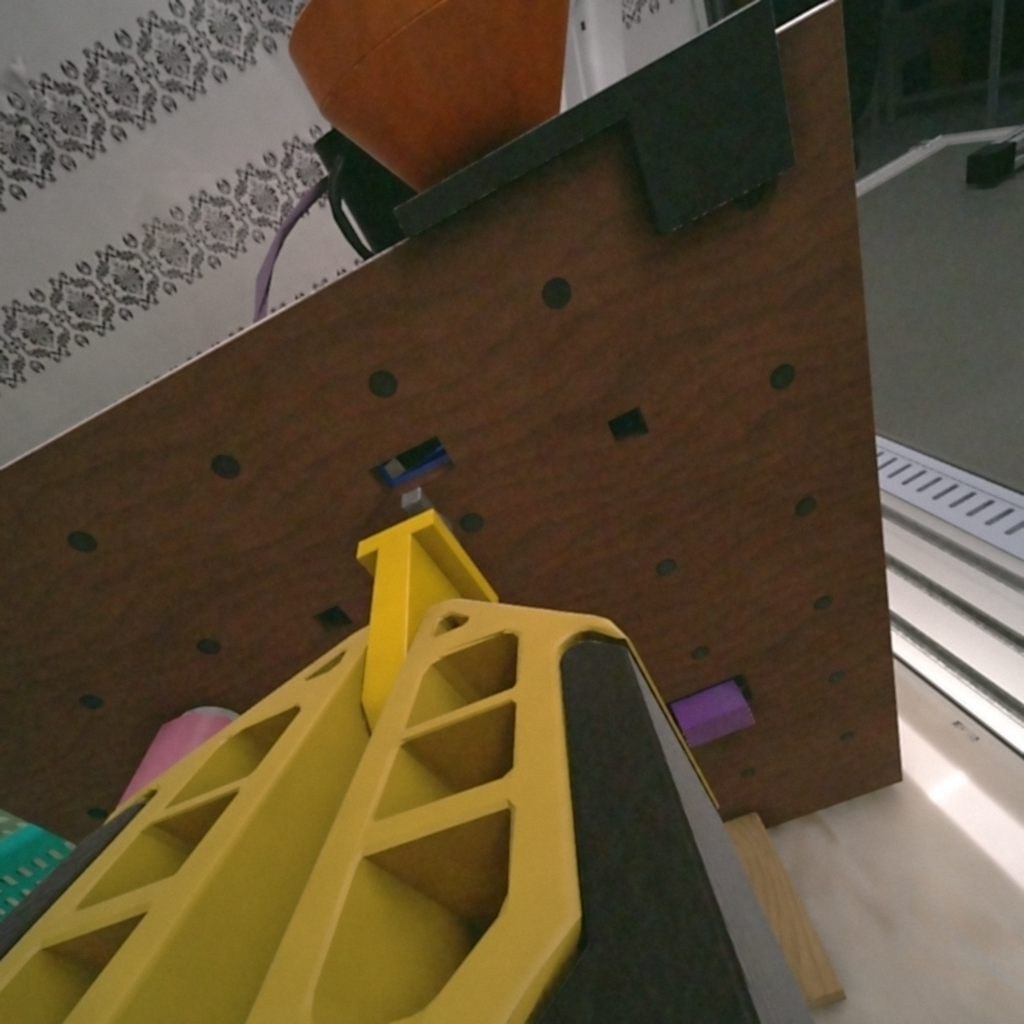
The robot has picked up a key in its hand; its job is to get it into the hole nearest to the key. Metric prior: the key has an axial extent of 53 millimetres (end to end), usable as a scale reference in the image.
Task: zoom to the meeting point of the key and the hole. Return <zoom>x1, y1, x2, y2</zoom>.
<zoom>280, 410, 580, 710</zoom>
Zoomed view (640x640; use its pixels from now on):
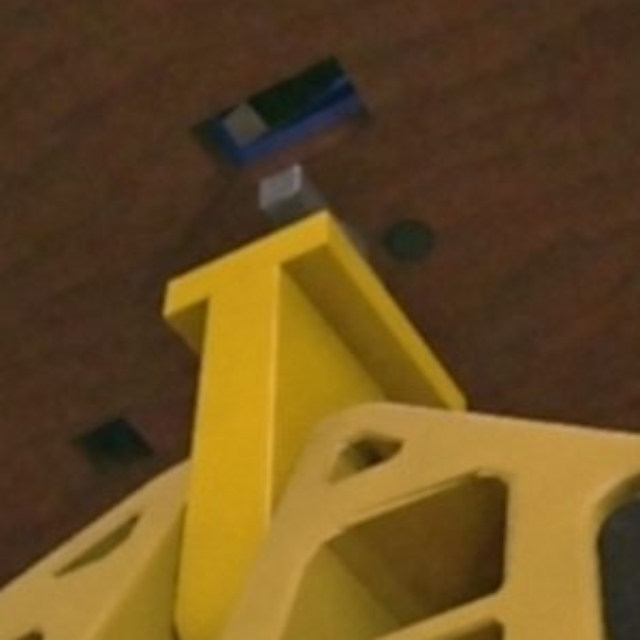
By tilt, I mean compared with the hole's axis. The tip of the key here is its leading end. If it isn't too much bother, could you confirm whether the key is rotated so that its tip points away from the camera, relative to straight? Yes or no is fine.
No
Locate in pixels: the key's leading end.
(324,233)
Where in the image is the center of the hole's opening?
(282,125)
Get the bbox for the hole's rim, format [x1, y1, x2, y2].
[188, 56, 374, 191]
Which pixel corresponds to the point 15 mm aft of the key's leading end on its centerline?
(325,345)
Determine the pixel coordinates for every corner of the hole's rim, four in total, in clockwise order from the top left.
(188,129), (334,56), (374,122), (233,191)
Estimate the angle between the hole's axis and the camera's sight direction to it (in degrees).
28
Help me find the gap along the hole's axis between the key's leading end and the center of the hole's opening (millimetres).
21.9
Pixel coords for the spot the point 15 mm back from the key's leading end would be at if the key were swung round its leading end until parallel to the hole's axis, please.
(323,333)
